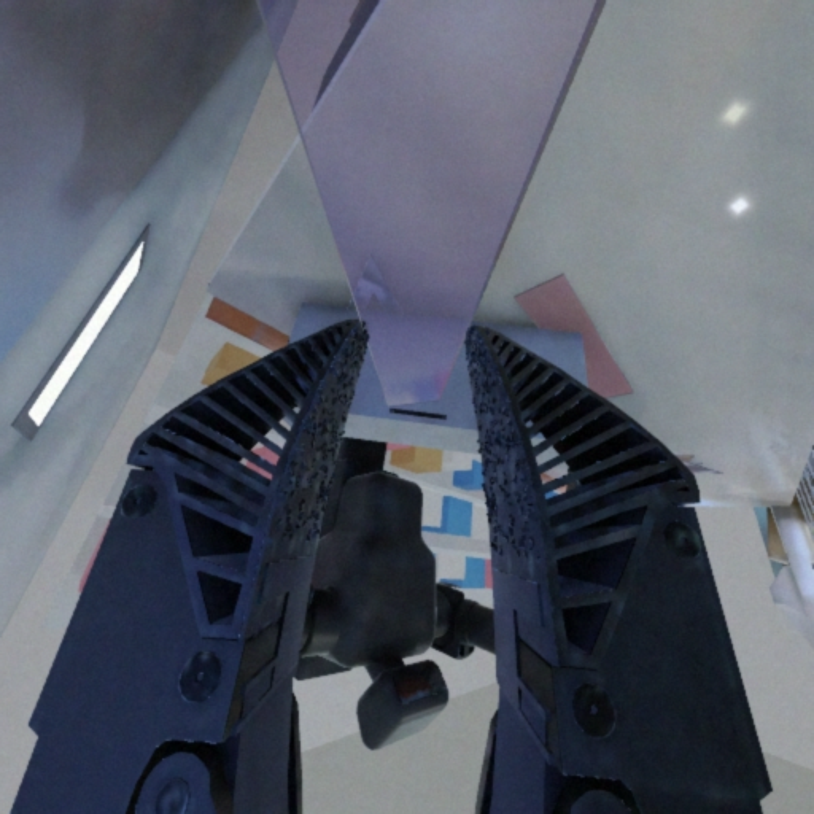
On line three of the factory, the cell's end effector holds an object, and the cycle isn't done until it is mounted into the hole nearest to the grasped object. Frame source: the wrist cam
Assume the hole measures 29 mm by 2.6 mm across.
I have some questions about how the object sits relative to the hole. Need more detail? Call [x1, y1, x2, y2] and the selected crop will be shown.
[300, 230, 510, 440]
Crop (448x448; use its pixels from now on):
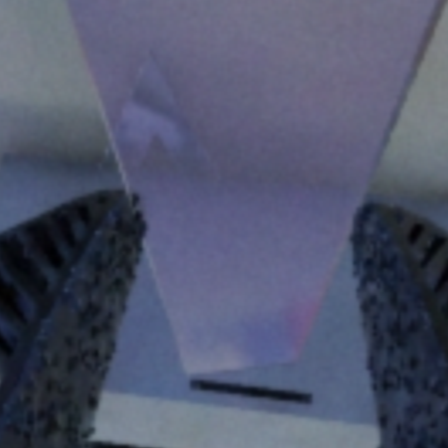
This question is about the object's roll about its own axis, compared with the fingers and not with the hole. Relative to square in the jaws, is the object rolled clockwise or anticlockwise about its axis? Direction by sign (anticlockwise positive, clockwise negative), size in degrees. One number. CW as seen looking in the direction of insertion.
10.6
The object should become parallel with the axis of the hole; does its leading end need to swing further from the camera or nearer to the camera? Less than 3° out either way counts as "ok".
nearer
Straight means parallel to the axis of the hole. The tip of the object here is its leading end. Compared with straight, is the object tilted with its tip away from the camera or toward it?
It's tilted with its tip away from the camera.
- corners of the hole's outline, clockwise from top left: [198, 380], [303, 393], [302, 402], [197, 388]
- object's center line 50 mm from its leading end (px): [244, 309]
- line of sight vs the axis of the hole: 22.2°
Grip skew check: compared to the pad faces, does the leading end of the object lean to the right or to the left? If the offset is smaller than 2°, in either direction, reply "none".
none
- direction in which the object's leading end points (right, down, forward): [0.01, 0.21, 0.98]
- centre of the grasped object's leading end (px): [241, 368]
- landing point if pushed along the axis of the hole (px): [240, 385]
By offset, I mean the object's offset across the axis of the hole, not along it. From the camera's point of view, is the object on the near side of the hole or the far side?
The far side.
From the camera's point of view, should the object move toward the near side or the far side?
Toward the near side.
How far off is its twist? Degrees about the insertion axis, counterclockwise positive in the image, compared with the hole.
+14.6
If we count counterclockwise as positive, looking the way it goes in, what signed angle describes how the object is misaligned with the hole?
14.6°
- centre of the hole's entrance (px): [250, 391]
